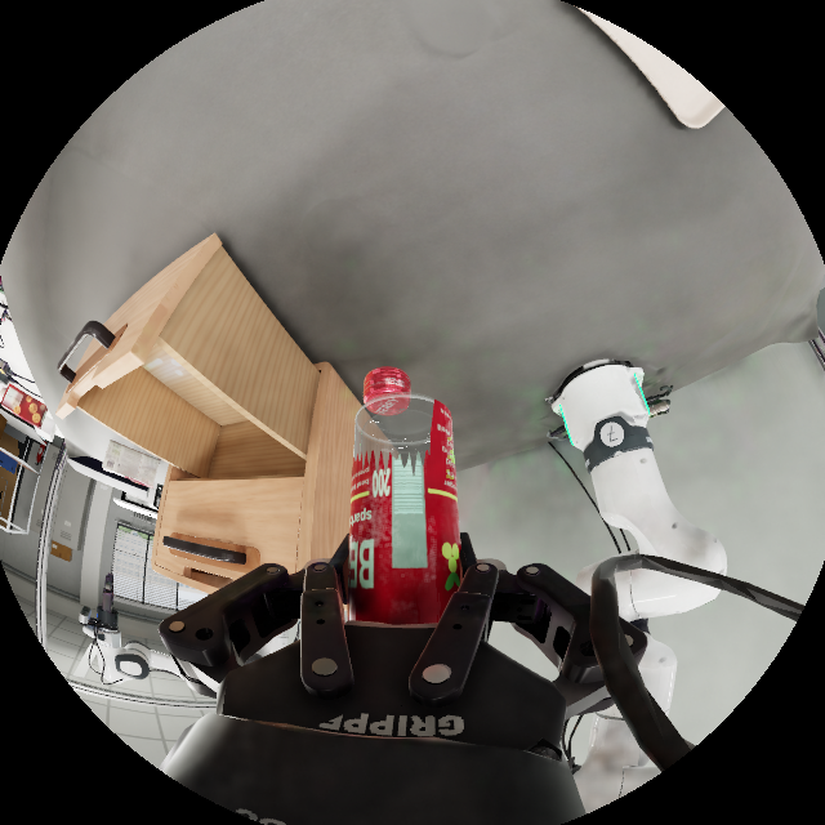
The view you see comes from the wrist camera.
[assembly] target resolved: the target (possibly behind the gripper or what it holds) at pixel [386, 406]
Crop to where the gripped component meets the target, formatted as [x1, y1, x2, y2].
[310, 360, 570, 620]
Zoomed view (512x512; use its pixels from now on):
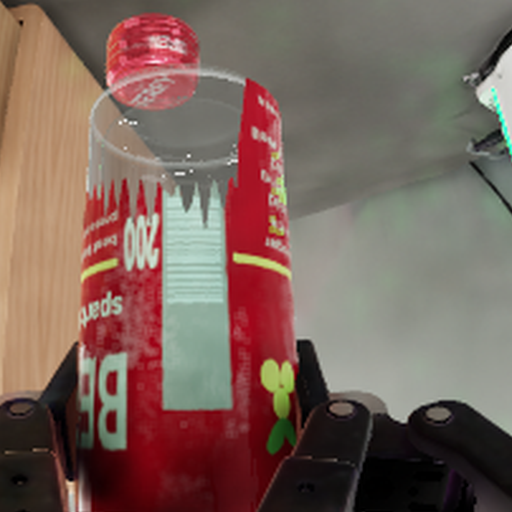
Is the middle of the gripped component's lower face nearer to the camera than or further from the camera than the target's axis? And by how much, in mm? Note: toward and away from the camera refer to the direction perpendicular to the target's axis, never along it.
0 mm
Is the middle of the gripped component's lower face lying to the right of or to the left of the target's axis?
Right
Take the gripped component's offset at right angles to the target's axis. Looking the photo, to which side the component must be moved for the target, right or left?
Left
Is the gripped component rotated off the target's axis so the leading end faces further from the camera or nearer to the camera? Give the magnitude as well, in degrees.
3° further
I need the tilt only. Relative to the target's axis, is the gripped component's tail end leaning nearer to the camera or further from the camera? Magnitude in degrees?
3° nearer
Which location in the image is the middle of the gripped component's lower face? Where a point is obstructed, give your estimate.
(184, 111)
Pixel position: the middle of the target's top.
(152, 91)
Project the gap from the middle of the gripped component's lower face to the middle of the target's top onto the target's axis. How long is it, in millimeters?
7 mm
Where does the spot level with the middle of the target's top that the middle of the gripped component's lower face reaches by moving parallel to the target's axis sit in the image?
(184, 92)
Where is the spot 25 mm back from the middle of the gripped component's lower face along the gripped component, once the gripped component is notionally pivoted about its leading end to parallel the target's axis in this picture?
(184, 192)
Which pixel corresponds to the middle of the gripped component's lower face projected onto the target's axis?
(151, 111)
